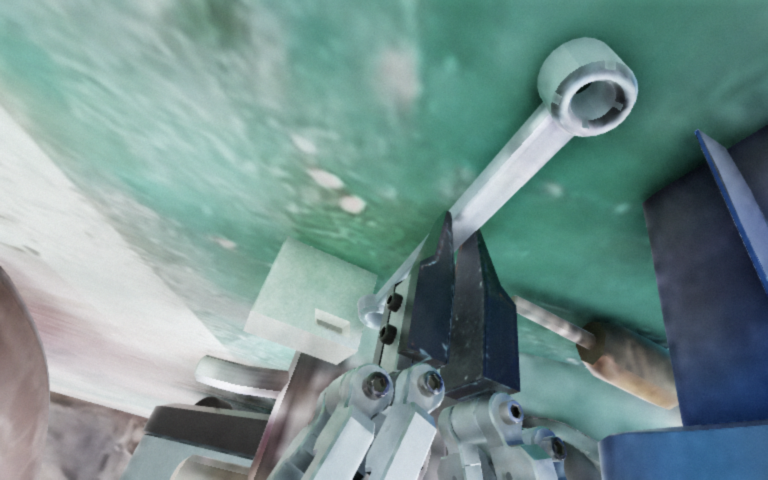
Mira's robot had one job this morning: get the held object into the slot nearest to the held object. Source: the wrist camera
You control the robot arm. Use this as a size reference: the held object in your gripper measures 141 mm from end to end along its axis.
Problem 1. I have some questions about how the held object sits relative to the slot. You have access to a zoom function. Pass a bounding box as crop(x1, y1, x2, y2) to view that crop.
crop(300, 280, 430, 410)
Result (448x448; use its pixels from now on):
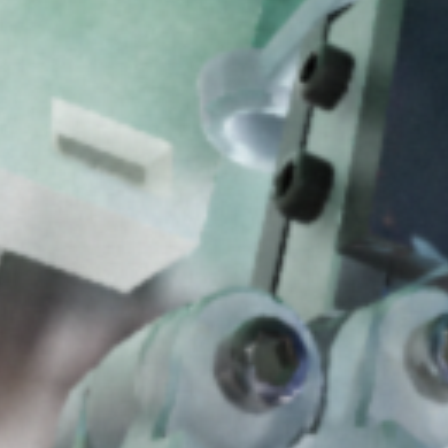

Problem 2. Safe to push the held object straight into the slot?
No. Swing the held object's back end 4 degrees left and 10 degrees down in the image, pivoting on its leading end. Move the held object 14.8 mm left and 1.5 mm up in the image. Then push it straight in.

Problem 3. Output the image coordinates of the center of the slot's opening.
(111, 148)

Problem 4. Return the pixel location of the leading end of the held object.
(237, 145)

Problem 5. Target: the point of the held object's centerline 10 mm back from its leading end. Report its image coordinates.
(269, 112)

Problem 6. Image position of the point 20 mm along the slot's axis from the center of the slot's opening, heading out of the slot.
(154, 106)

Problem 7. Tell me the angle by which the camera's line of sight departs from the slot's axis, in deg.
23 degrees

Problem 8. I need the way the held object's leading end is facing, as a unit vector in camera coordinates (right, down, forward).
[-0.46, 0.60, 0.65]

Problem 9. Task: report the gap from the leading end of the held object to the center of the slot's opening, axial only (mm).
13.5 mm

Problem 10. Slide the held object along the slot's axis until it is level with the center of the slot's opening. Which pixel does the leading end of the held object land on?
(204, 171)

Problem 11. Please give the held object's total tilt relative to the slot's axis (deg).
11 degrees
